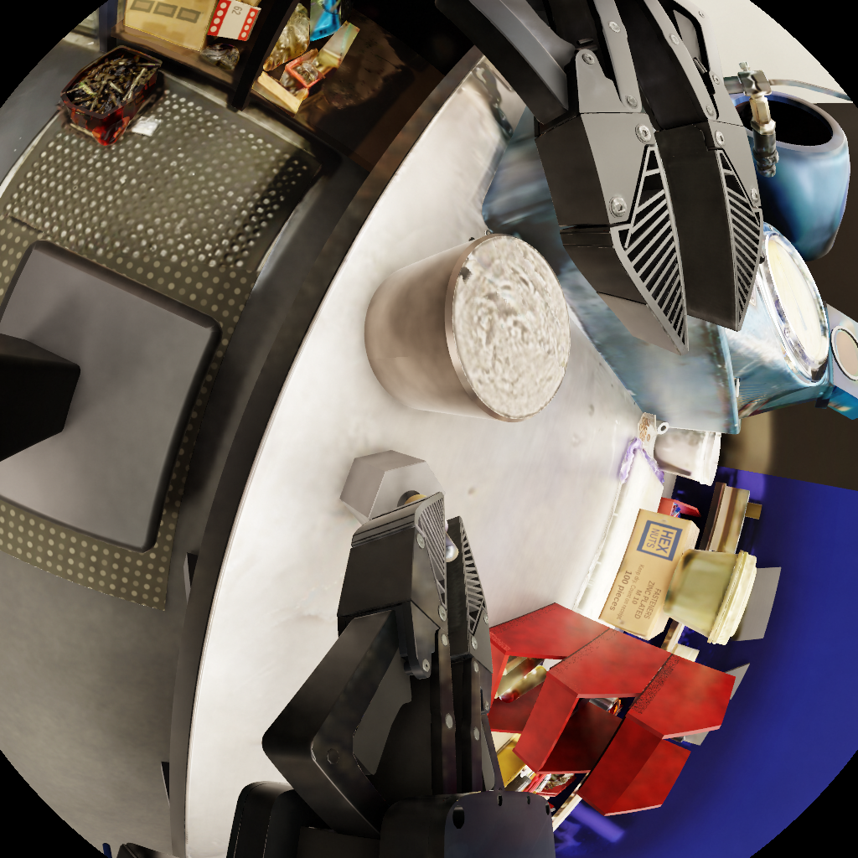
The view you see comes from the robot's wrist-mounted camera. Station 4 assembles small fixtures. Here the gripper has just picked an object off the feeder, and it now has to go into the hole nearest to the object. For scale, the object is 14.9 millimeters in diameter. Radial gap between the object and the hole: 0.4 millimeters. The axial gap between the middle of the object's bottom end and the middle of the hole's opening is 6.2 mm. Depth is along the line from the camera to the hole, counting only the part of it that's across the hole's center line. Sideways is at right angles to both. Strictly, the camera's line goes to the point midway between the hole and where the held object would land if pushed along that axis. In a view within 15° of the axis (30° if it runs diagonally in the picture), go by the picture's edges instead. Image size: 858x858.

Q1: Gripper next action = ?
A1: Tilt the object's back end 16.1° toward the top of the picture and 10.2° further from the camera, pivoting on its leading end. Then push it straight in.
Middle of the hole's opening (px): [409, 505]
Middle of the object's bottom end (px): [417, 507]
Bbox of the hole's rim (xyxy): [397, 490, 422, 519]
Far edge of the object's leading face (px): [428, 513]
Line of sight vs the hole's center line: 39.0°
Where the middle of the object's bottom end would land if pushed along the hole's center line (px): [410, 504]
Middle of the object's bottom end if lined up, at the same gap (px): [416, 508]
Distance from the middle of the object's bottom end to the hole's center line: 0 mm
